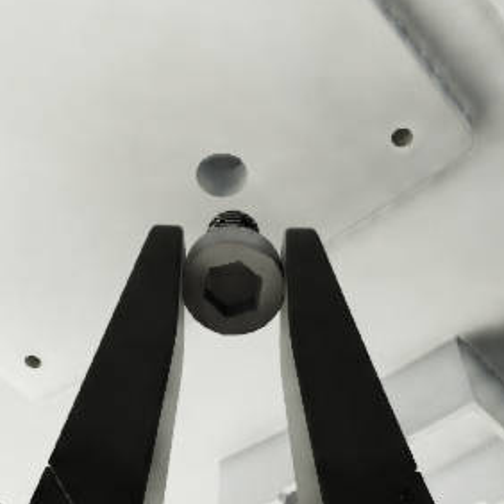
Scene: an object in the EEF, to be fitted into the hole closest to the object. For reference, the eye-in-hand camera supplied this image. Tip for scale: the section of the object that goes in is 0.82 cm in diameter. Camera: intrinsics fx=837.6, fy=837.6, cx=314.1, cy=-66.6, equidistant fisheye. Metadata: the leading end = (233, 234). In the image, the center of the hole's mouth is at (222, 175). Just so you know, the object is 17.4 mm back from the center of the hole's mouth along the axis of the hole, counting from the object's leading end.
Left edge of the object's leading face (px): (206, 233)
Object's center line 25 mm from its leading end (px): (233, 282)
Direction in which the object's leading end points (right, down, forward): [-0.10, 0.11, 0.99]
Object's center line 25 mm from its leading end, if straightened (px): (231, 342)
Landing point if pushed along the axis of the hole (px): (234, 177)
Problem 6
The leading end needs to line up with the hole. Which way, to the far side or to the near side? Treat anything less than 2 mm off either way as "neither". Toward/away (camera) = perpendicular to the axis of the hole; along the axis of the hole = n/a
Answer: neither
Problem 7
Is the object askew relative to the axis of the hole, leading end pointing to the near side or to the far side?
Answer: Far side
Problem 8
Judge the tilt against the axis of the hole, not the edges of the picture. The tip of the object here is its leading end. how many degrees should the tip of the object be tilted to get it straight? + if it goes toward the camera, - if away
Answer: +21°
